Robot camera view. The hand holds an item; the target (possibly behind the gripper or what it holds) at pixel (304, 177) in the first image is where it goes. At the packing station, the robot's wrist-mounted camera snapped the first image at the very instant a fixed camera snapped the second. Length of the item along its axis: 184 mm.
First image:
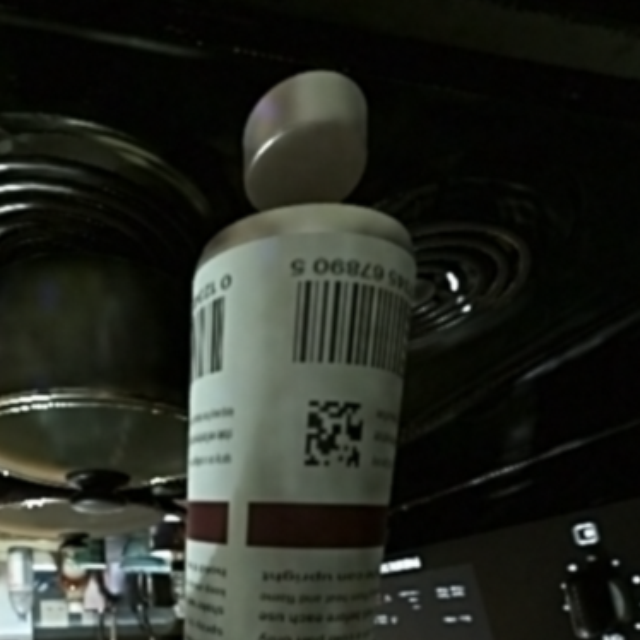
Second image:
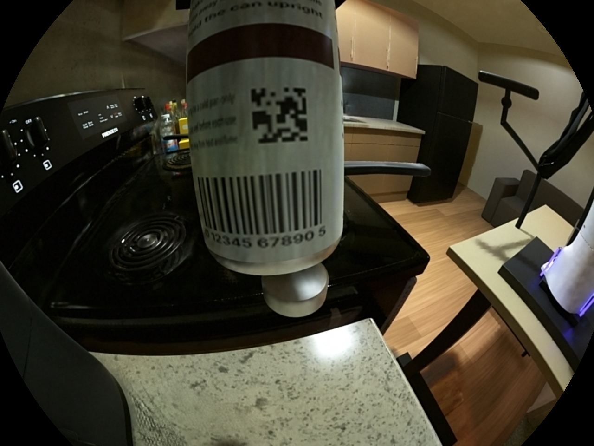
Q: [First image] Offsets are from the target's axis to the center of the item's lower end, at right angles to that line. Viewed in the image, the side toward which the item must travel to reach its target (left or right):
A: Right
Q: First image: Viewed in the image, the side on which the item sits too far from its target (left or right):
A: Left
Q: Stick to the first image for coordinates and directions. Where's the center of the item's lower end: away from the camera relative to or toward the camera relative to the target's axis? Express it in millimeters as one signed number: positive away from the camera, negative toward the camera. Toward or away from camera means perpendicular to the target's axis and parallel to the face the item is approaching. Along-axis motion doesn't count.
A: +13.9
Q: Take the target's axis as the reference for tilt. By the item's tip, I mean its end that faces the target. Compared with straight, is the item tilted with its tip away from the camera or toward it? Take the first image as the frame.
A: It's tilted with its tip toward the camera.
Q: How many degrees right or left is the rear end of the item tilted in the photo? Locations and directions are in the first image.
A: 6° left.
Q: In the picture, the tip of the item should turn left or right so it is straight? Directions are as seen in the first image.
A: left
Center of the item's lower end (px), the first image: (301, 257)
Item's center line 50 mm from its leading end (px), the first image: (287, 469)
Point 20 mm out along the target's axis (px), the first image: (306, 269)
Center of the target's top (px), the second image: (295, 275)
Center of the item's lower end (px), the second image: (274, 240)
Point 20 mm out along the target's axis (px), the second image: (296, 233)
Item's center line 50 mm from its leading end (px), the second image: (264, 107)
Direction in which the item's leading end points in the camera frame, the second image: [0.04, 0.93, 0.37]
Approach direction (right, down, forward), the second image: [-0.02, 0.82, 0.57]
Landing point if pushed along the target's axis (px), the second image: (275, 255)
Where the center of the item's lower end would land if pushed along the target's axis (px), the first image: (301, 224)
